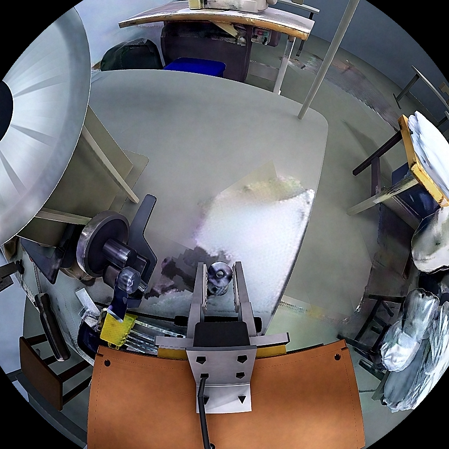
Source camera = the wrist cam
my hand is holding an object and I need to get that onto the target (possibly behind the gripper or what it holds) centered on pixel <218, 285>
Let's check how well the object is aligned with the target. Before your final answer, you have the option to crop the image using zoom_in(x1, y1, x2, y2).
zoom_in(150, 220, 250, 320)
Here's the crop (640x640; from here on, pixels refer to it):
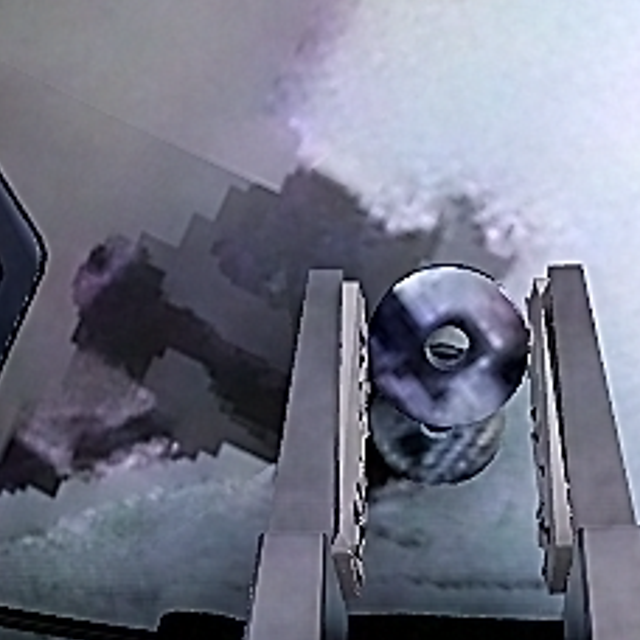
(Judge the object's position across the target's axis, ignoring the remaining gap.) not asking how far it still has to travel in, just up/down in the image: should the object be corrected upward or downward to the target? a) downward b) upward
a
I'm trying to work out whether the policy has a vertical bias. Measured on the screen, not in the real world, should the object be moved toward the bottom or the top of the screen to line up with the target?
Bottom
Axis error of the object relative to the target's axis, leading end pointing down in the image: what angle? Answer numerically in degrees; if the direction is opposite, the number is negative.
-5.3
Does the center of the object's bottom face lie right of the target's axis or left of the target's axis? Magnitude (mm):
right, 1.6 mm
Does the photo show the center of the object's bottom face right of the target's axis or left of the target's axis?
right
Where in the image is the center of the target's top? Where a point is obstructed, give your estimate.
(437, 420)
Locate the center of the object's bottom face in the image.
(447, 340)
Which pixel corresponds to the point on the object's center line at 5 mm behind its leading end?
(447, 344)
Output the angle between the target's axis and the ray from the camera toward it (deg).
5.9 deg
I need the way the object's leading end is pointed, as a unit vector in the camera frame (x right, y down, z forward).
[-0.03, 0.14, 0.99]
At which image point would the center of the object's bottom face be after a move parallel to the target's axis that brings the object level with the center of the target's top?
(447, 335)
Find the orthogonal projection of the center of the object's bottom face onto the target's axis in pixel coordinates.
(436, 437)
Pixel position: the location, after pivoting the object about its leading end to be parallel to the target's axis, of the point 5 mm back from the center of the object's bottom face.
(447, 341)
